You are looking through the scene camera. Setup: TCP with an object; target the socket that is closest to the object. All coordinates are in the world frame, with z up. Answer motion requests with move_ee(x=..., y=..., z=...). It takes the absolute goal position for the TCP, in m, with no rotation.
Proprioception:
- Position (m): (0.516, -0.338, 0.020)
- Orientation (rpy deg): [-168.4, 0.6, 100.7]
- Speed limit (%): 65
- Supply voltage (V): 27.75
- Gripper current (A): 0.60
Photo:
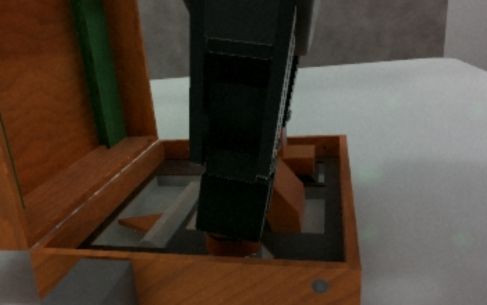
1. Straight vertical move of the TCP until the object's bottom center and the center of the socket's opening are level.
move_ee(x=0.516, y=-0.338, z=0.019)

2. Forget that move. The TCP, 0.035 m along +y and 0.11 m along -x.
move_ee(x=0.406, y=-0.303, z=0.020)
